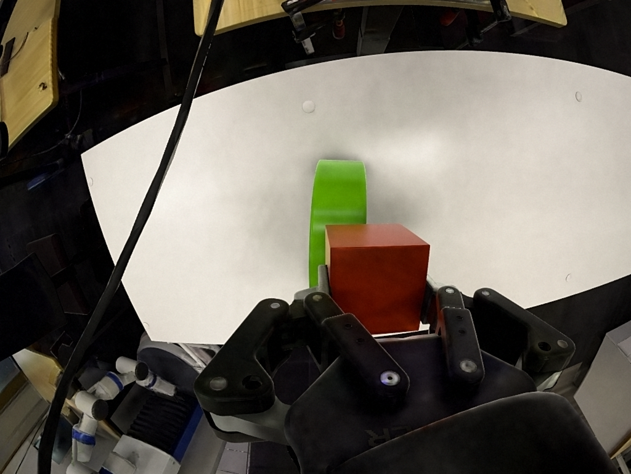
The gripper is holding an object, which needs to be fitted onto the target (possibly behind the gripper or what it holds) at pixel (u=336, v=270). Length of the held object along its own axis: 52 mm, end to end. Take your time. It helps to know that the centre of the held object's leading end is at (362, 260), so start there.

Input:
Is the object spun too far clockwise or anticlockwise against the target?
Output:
anticlockwise
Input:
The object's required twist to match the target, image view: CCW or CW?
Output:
CW
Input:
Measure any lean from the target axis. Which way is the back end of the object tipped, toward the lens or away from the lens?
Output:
Toward the lens
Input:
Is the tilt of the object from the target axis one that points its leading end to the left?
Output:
yes
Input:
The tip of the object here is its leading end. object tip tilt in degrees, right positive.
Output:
-7
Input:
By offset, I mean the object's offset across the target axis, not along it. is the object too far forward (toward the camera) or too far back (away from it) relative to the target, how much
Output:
too far forward, 13 mm
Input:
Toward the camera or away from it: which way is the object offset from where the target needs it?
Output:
Toward
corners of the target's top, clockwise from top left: (308, 254), (364, 256), (362, 286), (308, 283)
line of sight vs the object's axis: 22 degrees
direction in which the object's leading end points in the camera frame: [-0.01, -0.25, 0.97]
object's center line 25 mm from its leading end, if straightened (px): (364, 278)
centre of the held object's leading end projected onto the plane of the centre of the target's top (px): (361, 254)
